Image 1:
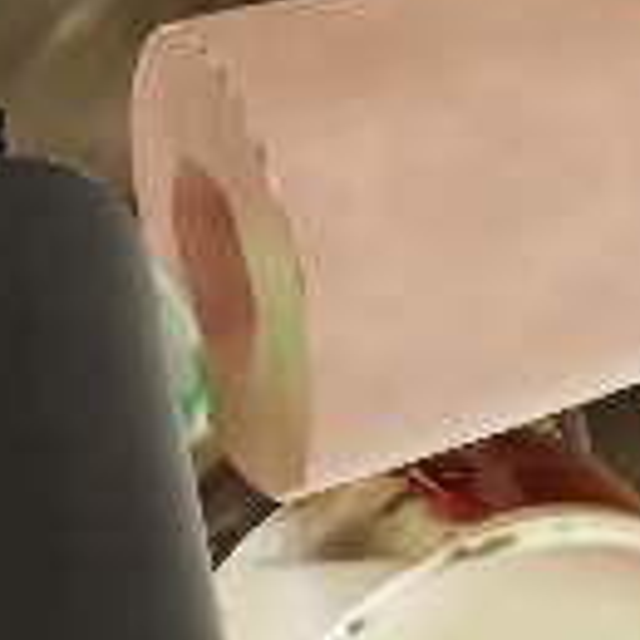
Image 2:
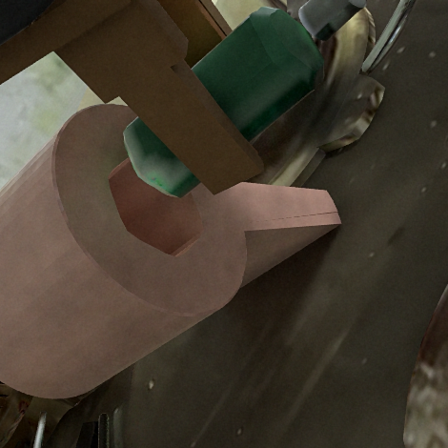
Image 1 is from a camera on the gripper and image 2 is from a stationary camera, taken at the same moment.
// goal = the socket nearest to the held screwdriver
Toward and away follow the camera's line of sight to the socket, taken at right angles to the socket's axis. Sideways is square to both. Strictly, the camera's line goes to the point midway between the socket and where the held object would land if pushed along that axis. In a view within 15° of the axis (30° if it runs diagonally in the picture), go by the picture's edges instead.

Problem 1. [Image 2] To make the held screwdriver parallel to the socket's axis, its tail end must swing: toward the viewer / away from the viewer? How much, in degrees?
Toward, 5 degrees
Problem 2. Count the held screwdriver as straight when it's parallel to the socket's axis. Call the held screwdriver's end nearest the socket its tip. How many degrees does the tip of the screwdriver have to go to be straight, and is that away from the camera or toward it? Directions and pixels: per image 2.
5°, away from the camera
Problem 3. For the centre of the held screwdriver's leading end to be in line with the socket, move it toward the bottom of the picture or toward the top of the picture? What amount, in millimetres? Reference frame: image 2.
Down, 8 mm
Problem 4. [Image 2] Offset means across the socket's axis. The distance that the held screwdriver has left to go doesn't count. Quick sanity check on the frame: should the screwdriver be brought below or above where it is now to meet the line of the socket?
Below
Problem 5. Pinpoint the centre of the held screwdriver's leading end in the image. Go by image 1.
(187, 337)
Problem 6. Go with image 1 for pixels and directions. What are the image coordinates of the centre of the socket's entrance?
(211, 265)
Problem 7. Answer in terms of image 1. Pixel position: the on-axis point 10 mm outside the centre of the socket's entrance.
(137, 284)
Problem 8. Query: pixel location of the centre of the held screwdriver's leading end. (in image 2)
(153, 164)
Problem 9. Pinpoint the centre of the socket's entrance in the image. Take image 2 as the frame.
(157, 203)
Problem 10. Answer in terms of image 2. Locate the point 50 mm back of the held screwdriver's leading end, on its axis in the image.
(297, 38)
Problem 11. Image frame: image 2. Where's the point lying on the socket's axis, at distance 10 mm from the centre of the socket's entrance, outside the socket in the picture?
(181, 184)
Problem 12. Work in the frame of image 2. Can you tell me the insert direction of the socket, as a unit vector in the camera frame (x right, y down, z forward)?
[-0.61, 0.47, 0.64]
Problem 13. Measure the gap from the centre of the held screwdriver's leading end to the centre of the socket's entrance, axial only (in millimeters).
6 mm
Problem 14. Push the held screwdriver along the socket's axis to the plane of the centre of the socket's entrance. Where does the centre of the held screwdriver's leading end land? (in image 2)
(138, 176)
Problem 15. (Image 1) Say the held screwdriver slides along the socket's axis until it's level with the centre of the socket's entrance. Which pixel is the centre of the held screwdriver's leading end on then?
(235, 325)
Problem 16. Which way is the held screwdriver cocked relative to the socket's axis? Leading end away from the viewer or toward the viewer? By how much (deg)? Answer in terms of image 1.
Toward, 4 degrees
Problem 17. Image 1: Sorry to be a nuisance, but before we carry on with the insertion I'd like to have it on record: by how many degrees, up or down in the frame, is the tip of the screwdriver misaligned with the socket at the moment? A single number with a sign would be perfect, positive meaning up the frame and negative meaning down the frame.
+3°
